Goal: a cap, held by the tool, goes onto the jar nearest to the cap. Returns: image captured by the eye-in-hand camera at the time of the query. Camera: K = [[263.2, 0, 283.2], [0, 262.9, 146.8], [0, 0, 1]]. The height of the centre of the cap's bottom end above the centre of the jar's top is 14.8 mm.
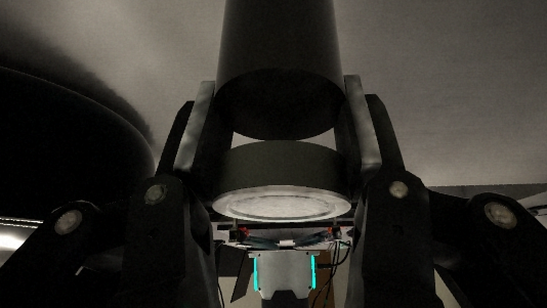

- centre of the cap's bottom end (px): (281, 169)
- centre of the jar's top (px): (280, 113)
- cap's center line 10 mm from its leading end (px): (281, 200)
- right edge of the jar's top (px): (346, 112)
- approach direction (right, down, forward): [-0.01, -0.91, 0.42]
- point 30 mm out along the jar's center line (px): (280, 212)
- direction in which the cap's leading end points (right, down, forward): [0.00, -0.90, 0.44]
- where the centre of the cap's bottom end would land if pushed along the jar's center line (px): (281, 128)

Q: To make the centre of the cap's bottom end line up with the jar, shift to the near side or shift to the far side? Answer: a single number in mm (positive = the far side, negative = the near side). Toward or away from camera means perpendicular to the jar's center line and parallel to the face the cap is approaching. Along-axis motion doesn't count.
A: -9.6

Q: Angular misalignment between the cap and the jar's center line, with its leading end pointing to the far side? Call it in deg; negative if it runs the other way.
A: 1

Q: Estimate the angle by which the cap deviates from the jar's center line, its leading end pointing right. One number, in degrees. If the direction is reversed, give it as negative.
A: 1

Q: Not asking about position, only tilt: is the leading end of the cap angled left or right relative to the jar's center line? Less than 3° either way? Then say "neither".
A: neither
